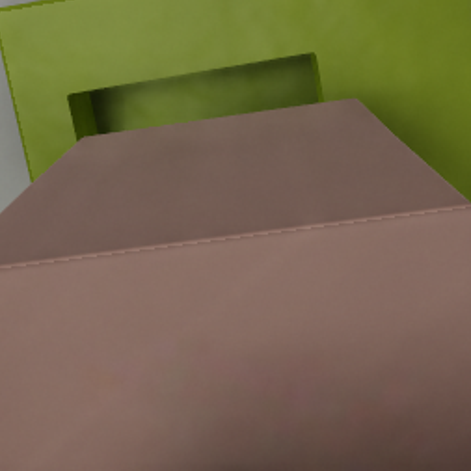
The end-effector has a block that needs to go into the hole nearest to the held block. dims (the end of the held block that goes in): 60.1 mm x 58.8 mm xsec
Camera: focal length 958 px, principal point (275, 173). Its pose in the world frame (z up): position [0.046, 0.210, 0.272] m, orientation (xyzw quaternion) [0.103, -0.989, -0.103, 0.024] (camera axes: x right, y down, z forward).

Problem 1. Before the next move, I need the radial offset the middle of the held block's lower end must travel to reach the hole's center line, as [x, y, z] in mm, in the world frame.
[7.7, -3.8, 0.0]
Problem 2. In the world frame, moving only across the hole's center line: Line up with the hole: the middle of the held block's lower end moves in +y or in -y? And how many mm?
3.8 mm -y
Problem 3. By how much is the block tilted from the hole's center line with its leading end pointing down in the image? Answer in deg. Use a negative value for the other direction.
1
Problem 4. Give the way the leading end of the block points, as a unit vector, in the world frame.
[0.01, 0.03, -1.00]
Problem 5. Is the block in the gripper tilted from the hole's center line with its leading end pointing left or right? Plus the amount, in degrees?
1° left
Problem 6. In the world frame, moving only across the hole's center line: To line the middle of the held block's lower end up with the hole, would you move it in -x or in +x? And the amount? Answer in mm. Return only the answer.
7.7 mm +x
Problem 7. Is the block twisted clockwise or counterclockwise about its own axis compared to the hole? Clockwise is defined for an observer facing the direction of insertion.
Clockwise
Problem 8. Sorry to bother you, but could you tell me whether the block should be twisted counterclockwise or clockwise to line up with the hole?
Counterclockwise
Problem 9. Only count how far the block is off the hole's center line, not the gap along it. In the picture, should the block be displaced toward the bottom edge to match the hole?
No
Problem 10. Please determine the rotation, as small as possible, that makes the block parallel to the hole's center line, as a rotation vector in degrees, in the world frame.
[-2, 1, 0]
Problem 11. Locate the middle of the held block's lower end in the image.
(239, 247)
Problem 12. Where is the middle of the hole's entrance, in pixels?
(214, 192)
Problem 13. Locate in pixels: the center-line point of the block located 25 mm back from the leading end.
(240, 281)
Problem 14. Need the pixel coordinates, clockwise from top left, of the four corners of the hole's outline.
(66, 94), (316, 51), (354, 284), (117, 325)
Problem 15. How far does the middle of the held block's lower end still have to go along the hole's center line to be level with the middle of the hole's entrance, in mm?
Can't tell exactly from nearly end-on: probably 20 to 45 mm. A look from the side would help.
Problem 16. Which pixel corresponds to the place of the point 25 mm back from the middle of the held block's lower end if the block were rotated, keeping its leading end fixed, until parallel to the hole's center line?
(238, 284)
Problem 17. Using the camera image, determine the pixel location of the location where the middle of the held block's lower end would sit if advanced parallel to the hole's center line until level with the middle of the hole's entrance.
(241, 212)
